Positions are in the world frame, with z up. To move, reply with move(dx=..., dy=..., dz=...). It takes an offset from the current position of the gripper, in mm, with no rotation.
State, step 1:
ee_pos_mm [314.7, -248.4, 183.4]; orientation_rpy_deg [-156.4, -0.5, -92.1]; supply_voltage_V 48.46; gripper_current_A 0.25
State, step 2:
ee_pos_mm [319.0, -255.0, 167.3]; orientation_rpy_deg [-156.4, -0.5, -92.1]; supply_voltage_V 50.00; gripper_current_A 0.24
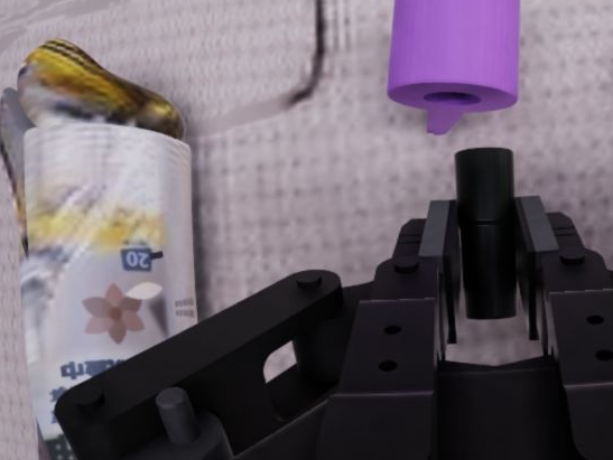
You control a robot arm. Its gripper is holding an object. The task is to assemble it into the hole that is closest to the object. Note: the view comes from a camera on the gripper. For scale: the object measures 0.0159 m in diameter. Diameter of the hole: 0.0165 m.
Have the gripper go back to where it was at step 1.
move(dx=-4.3, dy=6.6, dz=16.1)
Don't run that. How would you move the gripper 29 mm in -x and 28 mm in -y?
move(dx=-29.0, dy=-28.0, dz=0.0)
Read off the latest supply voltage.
50.00 V
